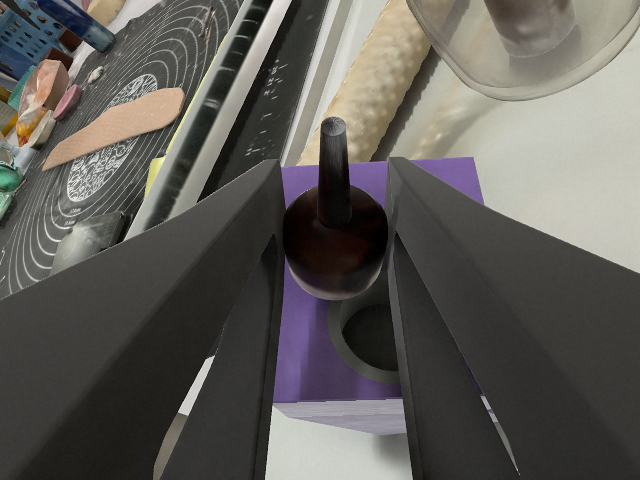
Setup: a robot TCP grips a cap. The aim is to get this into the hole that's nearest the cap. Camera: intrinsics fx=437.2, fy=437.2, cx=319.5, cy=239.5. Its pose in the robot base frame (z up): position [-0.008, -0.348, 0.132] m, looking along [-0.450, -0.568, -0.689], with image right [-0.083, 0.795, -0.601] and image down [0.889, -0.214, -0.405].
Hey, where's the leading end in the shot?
[334, 257]
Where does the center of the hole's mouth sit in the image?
[391, 318]
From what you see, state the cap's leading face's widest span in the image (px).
94
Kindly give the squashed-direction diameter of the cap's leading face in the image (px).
85
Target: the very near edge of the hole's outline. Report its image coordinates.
[387, 371]
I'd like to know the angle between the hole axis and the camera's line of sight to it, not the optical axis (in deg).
18
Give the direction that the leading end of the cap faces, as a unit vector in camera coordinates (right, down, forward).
[0.04, 0.45, 0.89]
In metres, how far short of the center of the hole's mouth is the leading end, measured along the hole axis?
0.0063 m
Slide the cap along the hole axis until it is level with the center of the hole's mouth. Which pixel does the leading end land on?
[335, 269]
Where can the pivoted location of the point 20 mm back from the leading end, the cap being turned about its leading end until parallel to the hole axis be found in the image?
[332, 210]
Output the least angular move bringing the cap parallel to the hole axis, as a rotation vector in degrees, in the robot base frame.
[1, 0, 0]
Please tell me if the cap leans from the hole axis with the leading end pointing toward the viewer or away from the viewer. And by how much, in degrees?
1 degree away
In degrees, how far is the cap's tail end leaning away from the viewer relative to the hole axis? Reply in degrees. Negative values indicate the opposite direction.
-1
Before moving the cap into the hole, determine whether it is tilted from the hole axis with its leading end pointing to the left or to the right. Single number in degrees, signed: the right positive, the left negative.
-1
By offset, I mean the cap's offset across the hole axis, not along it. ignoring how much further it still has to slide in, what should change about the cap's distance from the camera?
make it closer
